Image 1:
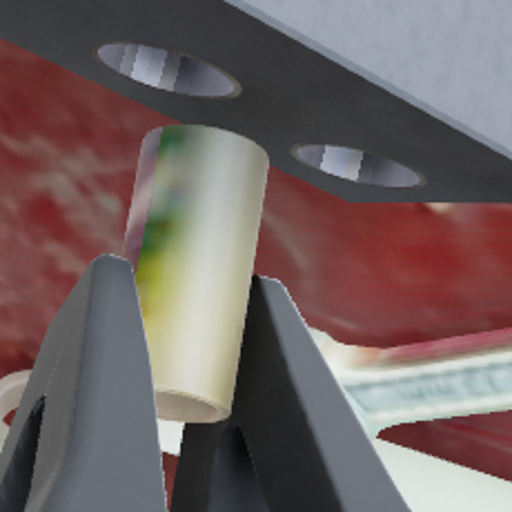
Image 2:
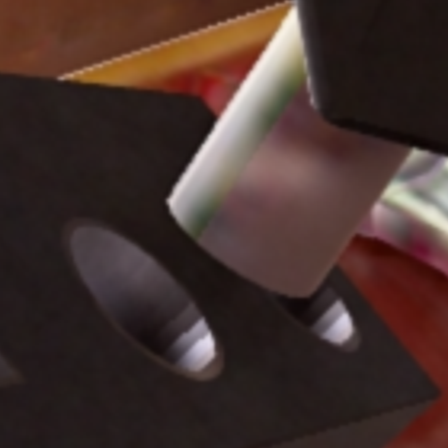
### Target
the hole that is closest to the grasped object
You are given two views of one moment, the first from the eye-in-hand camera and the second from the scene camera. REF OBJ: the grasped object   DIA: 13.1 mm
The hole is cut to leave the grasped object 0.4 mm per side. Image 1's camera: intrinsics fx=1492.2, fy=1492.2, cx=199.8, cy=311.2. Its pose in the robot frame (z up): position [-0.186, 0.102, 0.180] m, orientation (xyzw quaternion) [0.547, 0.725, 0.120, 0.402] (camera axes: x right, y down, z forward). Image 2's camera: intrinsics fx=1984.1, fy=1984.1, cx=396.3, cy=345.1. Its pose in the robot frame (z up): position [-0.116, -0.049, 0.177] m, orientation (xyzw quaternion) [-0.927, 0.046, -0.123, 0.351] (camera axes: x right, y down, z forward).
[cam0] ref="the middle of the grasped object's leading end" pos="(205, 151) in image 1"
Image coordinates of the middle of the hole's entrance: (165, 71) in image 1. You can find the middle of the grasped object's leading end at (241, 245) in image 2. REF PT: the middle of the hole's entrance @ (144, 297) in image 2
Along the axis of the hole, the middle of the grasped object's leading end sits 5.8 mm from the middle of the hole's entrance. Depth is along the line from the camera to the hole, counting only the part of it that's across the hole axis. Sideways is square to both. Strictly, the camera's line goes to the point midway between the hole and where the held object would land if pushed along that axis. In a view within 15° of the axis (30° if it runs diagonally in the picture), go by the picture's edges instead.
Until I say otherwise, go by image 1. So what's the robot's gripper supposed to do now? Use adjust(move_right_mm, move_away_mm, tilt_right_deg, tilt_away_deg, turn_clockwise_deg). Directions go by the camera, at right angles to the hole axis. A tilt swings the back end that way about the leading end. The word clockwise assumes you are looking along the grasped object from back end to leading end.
adjust(-6.0, -4.6, -5, 10, 0)
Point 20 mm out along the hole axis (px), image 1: (113, 262)
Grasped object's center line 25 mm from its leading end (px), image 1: (166, 385)
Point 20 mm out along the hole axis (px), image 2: (333, 113)
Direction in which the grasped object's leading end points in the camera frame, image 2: [-0.56, 0.77, 0.30]
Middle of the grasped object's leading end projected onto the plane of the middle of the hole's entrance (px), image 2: (190, 294)
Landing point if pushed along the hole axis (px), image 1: (220, 98)
